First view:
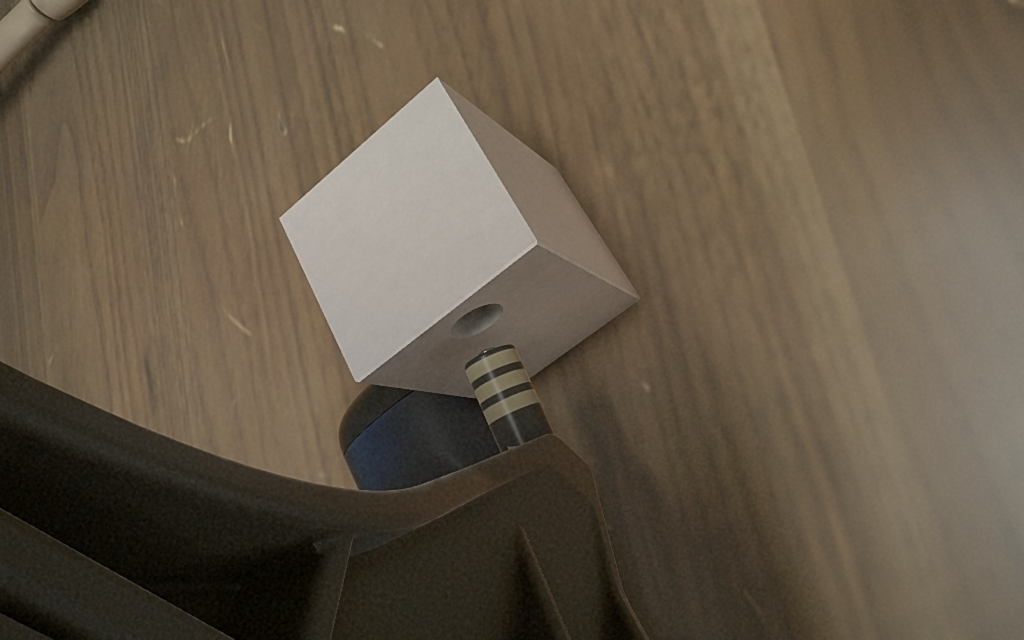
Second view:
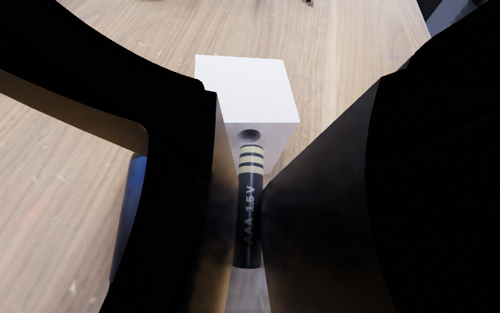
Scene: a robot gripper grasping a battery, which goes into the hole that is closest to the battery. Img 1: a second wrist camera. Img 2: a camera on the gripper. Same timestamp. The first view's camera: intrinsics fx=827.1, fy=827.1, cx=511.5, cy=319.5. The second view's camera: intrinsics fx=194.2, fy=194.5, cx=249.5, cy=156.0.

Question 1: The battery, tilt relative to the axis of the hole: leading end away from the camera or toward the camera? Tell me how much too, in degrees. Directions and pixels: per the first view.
9° toward
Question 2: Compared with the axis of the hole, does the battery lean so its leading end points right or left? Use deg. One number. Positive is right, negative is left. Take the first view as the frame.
5
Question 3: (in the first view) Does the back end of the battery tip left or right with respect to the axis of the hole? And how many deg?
5° left
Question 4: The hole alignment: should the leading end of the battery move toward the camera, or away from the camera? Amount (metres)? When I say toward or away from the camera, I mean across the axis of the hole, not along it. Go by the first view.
0.0031 m away
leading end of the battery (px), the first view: (486, 350)
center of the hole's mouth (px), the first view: (476, 321)
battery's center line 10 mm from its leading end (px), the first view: (508, 400)
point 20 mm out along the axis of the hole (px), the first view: (525, 409)
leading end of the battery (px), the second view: (251, 146)
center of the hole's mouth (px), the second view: (248, 136)
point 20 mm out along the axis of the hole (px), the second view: (253, 177)
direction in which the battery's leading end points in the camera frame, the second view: [0.04, -0.93, 0.37]
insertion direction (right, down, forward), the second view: [-0.11, -0.88, 0.46]
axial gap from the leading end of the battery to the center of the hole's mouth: 0.0074 m
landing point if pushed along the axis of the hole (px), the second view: (249, 132)
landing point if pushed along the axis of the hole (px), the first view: (468, 318)
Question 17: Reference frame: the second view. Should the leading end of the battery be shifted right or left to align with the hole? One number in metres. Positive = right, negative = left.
-0.0008
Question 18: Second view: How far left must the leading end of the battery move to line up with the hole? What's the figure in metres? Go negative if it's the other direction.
0.0008
